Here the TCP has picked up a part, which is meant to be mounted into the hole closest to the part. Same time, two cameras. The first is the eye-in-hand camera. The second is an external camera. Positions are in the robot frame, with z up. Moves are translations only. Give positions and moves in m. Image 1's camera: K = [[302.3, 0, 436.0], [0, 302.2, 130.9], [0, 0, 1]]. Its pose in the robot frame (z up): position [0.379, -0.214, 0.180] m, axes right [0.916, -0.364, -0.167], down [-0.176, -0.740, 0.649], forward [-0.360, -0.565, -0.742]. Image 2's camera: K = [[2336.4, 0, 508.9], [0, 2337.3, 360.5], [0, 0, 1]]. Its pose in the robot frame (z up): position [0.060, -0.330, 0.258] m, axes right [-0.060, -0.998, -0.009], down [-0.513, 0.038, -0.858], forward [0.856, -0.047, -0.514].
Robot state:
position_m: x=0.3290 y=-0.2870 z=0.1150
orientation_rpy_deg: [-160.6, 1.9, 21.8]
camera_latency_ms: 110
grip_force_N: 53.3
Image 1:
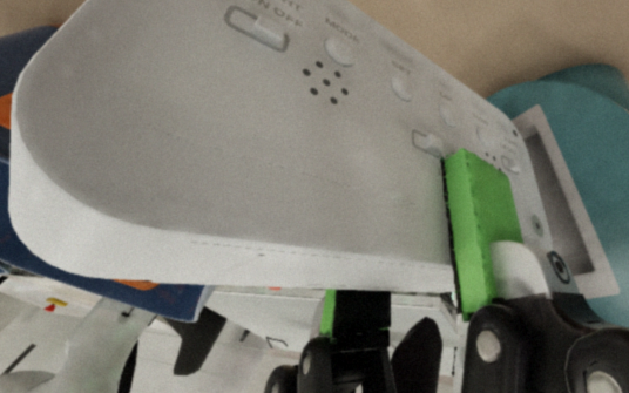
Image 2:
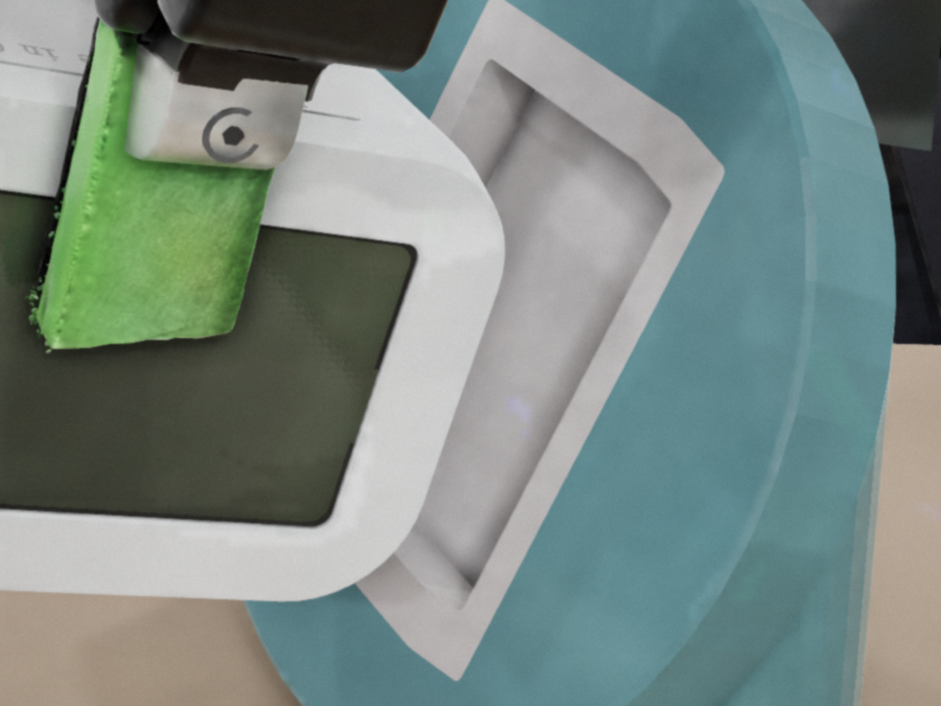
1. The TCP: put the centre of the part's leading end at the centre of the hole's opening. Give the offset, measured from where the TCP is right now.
x=0.0077 y=-0.0100 z=-0.0059
